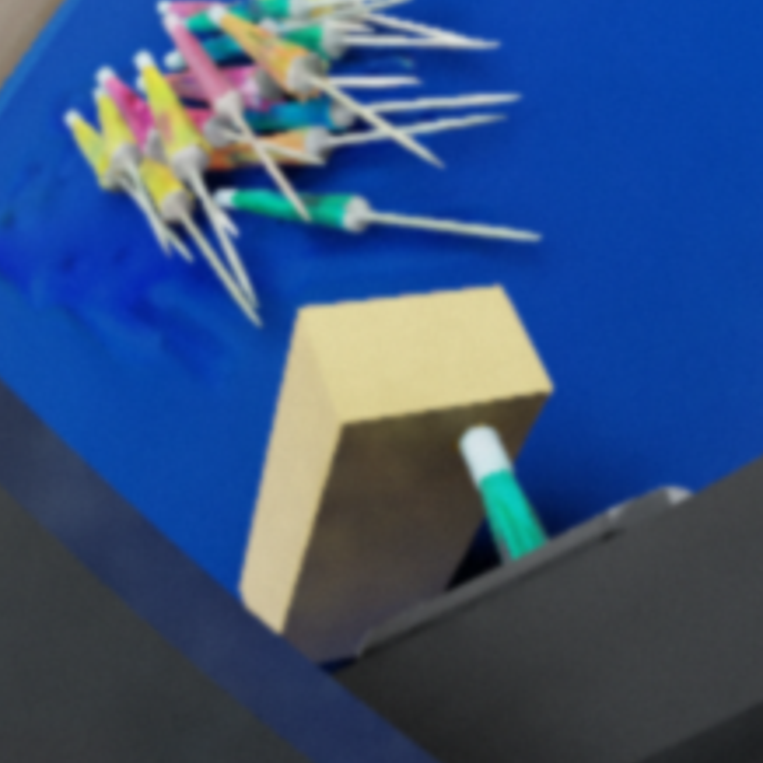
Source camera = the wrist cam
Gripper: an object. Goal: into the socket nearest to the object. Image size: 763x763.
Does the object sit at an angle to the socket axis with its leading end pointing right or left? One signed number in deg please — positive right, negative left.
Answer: 1
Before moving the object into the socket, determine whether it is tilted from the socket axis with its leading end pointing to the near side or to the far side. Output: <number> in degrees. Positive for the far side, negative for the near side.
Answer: 3
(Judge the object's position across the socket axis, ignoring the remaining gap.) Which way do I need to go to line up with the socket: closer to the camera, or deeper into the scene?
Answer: Deeper into the scene.
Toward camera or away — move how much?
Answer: 4.9 mm away from the camera.
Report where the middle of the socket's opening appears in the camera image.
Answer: [476, 438]
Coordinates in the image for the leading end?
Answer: [475, 433]
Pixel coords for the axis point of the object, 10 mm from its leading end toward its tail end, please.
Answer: [500, 491]
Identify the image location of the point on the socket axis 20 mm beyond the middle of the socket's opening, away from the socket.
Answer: [529, 557]
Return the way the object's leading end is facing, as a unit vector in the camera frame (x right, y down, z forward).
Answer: [-0.32, -0.67, 0.67]
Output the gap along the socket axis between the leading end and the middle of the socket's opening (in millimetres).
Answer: 1.8 mm
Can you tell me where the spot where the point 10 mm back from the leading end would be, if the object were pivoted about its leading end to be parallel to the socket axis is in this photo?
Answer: [502, 493]
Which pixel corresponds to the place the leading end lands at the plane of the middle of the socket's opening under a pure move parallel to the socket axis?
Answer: [470, 423]
